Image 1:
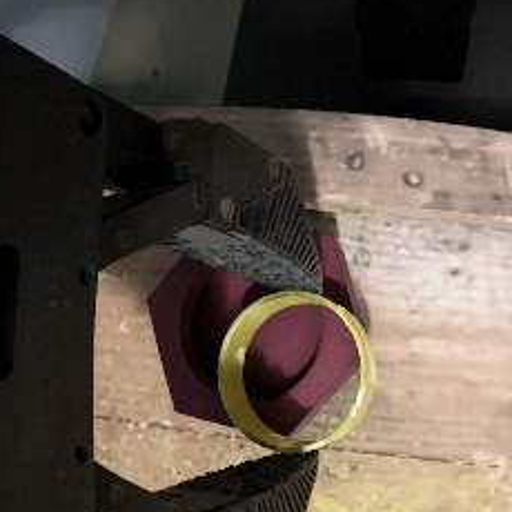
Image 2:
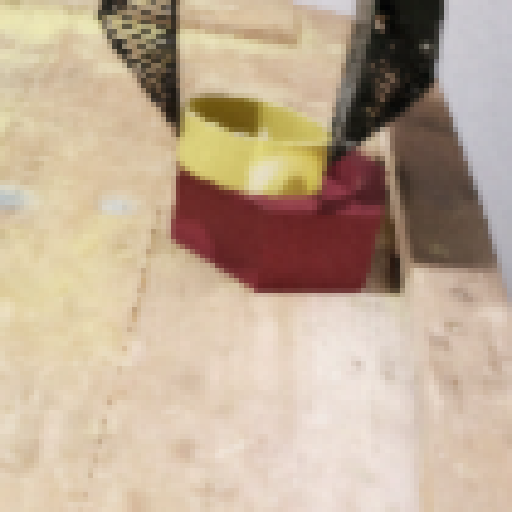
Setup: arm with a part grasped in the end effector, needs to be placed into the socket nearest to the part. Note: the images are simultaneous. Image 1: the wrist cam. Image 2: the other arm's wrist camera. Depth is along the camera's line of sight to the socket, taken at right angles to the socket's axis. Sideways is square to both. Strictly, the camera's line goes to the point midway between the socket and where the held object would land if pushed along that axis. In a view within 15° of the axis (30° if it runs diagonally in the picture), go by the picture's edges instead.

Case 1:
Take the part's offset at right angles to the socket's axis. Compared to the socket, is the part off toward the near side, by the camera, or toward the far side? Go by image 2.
Toward the near side, 24 mm.

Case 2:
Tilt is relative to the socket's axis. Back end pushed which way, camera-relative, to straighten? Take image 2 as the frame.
Toward the camera.

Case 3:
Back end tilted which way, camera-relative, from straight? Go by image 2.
Away from the camera.

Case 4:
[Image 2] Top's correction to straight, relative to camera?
4.4° toward the camera.

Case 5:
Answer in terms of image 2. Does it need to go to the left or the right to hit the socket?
right

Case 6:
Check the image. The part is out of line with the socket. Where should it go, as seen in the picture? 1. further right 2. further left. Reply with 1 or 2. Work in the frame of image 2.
1

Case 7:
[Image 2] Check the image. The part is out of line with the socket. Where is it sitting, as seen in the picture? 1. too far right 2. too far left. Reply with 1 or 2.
2
